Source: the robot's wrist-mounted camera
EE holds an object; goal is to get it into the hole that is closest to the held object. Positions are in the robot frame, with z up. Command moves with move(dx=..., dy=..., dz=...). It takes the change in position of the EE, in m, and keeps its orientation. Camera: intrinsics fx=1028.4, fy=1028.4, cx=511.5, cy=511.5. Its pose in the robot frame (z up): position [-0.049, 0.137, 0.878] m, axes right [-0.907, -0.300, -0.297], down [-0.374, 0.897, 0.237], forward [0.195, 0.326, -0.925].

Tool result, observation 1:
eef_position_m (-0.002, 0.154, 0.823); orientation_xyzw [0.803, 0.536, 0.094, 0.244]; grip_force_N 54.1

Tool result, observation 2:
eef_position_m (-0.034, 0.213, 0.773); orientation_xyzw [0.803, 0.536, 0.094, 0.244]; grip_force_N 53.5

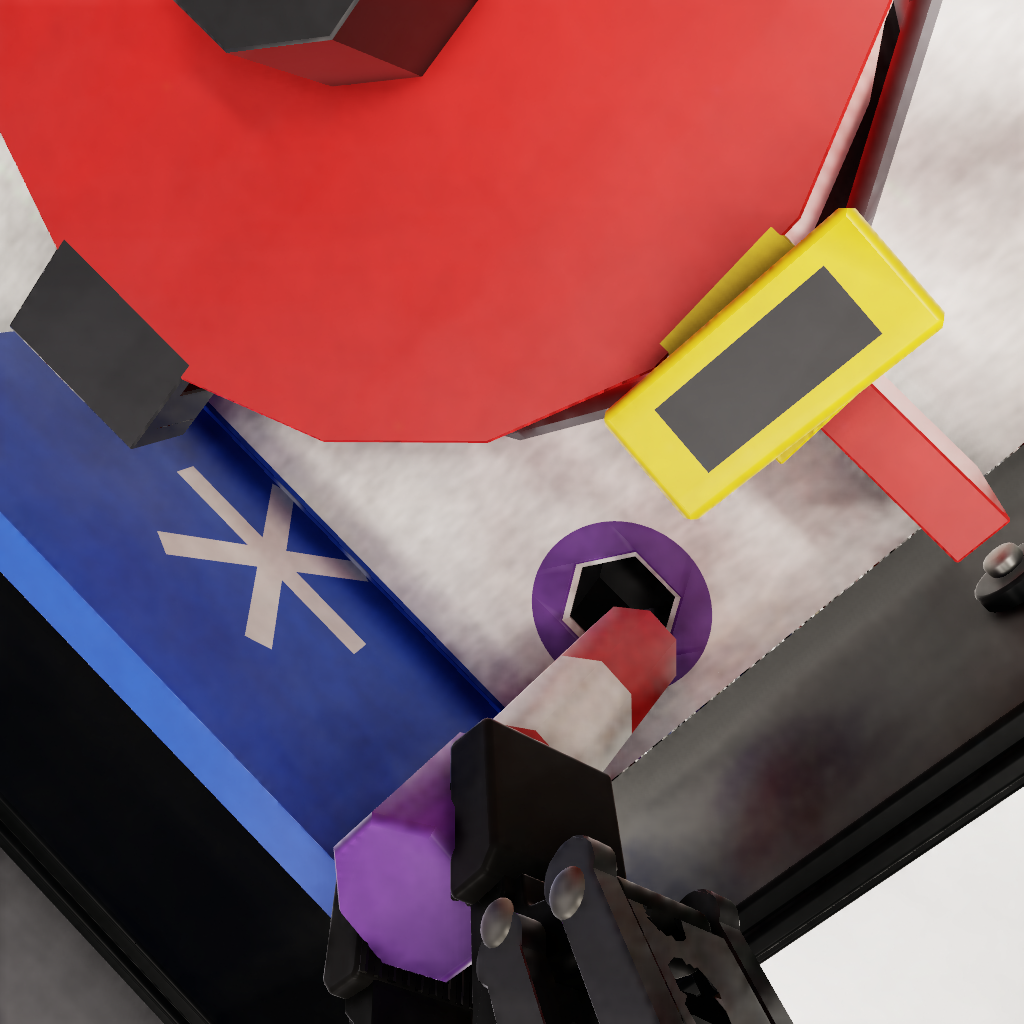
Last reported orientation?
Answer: [0.803, 0.536, 0.094, 0.244]
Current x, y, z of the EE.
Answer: (-0.034, 0.213, 0.773)
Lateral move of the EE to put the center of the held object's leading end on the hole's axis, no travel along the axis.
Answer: move(dx=0.006, dy=-0.001, dz=0.000)
